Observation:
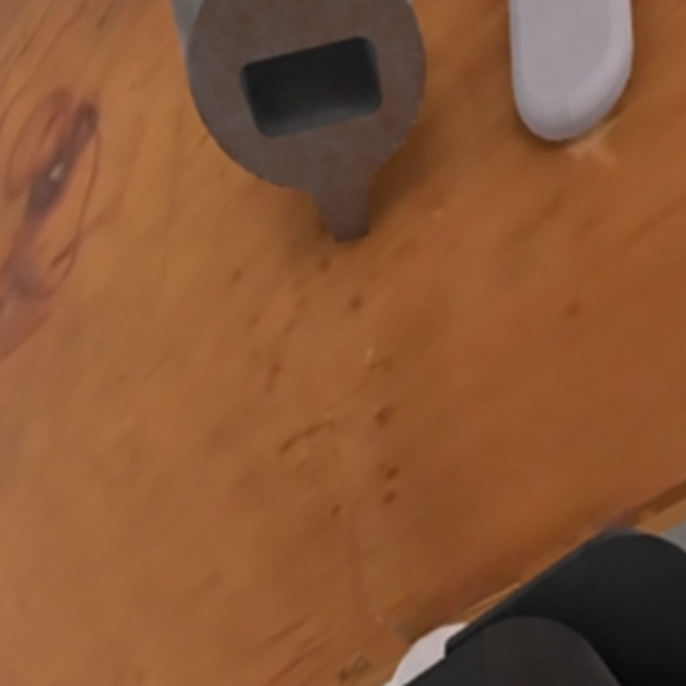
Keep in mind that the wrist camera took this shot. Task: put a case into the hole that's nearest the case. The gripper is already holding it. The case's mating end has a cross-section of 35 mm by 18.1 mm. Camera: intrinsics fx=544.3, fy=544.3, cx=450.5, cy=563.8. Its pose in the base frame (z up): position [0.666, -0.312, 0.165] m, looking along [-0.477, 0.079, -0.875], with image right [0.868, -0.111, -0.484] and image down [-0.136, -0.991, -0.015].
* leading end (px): (430, 640)
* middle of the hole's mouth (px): (314, 90)
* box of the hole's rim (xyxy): [232, 32, 384, 141]
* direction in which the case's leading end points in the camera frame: [-0.49, -0.78, 0.38]
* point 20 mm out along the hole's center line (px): (330, 149)
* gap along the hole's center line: 156 mm
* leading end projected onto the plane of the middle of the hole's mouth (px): (287, 96)
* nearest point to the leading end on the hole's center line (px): (461, 631)
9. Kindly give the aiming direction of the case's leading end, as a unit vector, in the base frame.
[-0.50, 0.86, -0.09]
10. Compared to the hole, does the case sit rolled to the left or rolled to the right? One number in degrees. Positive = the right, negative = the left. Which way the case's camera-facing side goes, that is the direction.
+27.1
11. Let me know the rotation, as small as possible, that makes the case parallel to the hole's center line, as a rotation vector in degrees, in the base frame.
[5, 1, -20]
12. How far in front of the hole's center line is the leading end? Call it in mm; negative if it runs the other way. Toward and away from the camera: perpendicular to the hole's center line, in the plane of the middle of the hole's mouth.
0
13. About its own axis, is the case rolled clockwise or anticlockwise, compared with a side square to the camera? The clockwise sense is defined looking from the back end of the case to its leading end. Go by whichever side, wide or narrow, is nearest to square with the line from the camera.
clockwise
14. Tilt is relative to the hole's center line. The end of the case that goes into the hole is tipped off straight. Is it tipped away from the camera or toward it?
away
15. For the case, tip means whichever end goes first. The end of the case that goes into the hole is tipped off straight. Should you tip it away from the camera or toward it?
toward
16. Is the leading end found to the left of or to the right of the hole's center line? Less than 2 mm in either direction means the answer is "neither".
left
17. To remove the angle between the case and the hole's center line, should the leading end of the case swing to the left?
no
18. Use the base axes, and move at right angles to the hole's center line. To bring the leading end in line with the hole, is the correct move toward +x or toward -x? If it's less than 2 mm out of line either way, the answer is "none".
+x
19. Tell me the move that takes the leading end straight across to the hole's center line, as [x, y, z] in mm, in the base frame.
[6.6, 1.2, -3.8]
